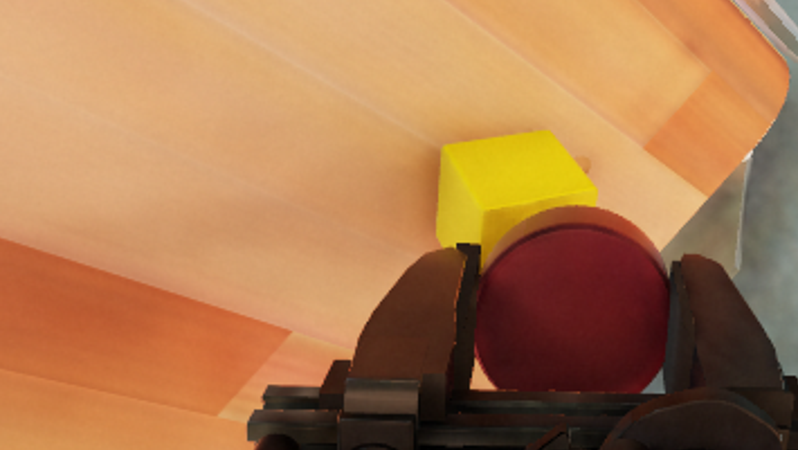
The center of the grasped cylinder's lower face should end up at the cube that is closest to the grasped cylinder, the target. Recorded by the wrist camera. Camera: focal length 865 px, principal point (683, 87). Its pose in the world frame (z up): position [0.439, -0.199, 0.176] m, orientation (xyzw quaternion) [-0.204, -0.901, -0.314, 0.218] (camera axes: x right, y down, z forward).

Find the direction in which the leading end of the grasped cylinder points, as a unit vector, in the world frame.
[-0.23, 0.52, -0.82]
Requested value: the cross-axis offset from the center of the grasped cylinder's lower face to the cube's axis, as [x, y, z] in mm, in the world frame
[1.1, 2.3, 0.0]
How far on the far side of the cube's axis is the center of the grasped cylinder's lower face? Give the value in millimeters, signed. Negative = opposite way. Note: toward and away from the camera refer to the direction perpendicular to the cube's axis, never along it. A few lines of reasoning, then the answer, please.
Leading end at (574, 295), cube at (537, 249)
Gap along the axis ≈ 20.0 mm
Pushed straight on, it lands at (538, 240)
Its miss has a component of 6.6 px nearer to the camera
Scale that way ≈ 2.88 px/mm
Offset = 6.6 / 2.88 = 2.3 mm
Answer: -2.3
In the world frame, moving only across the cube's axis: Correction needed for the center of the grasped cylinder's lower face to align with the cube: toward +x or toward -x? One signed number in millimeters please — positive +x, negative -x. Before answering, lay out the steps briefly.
Move to the right ≈ -1.2 mm, along [-1.00, -0.05, 0.00]
Move further from the camera ≈ 2.3 mm, along [-0.05, 1.00, 0.00]
x: -1.2 × -1.0 + 2.3 × -0.05 = 1.1 mm
Answer: +1.1
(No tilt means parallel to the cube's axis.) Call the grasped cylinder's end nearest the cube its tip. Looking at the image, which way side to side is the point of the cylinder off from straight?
Right
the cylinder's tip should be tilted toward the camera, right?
yes
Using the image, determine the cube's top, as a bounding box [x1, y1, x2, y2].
[474, 189, 600, 309]
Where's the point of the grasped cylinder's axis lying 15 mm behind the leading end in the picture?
(574, 322)
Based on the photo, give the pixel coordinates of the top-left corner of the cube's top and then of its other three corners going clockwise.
(483, 211), (600, 189), (584, 281), (474, 309)
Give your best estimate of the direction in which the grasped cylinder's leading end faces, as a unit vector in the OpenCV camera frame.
[-0.12, -0.13, 0.98]
